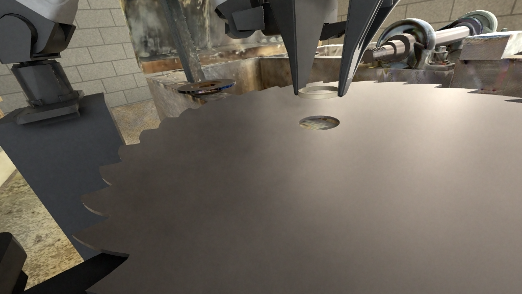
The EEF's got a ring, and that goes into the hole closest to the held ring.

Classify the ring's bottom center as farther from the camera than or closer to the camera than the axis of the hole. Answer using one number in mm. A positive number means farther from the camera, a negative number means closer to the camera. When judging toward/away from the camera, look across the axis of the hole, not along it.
0.2
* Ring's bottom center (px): (319, 94)
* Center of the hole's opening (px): (318, 122)
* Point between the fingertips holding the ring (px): (318, 94)
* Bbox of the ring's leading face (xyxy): [297, 89, 341, 99]
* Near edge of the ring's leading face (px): (319, 99)
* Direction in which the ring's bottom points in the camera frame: [0.09, 0.90, 0.42]
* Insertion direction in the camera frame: [0.11, 0.89, 0.45]
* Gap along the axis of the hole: 21.5 mm
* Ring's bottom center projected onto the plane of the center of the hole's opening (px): (318, 122)
